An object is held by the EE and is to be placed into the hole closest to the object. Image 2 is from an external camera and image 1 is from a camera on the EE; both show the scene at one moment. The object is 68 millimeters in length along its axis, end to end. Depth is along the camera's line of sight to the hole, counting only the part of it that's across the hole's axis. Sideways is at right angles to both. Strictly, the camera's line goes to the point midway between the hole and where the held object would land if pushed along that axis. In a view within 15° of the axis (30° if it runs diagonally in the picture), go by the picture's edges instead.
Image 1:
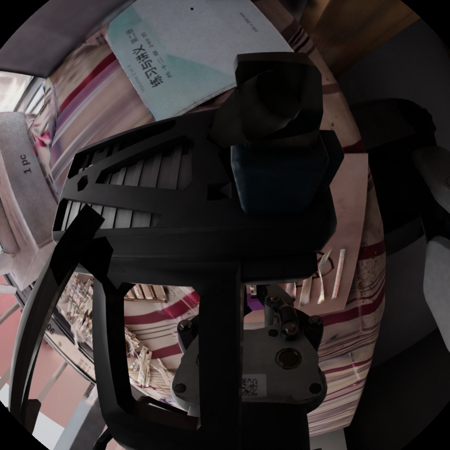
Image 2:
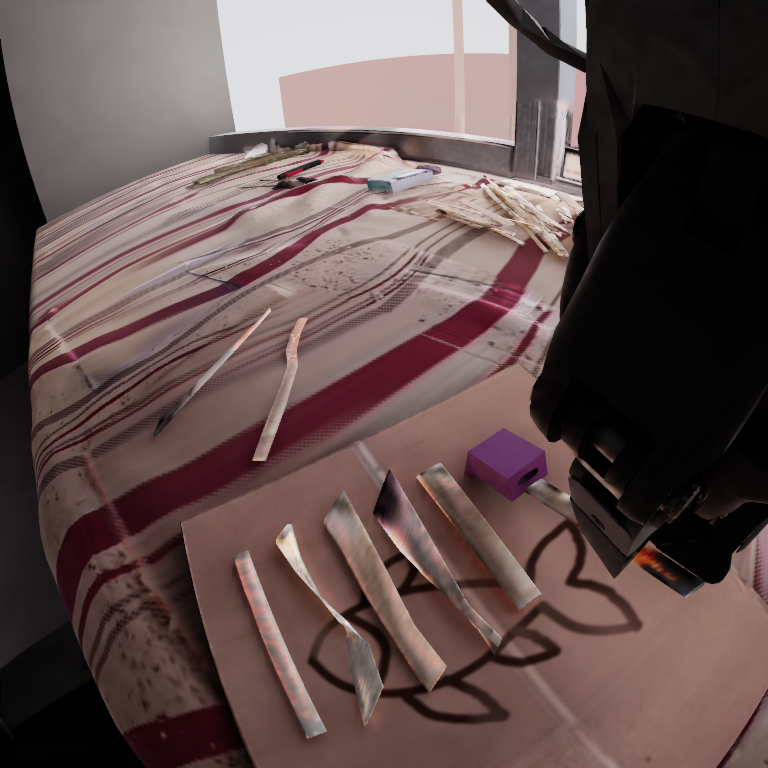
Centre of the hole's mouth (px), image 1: (255, 297)
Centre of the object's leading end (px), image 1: (255, 294)
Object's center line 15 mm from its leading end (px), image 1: (254, 286)
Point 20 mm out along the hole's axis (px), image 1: (255, 287)
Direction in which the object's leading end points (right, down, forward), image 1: [0.15, 0.75, 0.64]
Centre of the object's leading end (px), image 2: (533, 485)
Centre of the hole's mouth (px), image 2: (528, 476)
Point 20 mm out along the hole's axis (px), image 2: (569, 503)
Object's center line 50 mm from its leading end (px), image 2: (648, 560)
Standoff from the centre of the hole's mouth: 2 mm
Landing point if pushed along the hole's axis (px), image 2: (528, 482)
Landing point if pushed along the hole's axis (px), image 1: (255, 295)
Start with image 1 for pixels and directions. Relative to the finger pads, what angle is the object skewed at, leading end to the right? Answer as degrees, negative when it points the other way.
-1
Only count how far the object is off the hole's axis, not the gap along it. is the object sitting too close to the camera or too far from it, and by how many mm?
too far from the camera, 3 mm
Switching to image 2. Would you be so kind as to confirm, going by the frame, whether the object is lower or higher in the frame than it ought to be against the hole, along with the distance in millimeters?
Lower, 2 mm
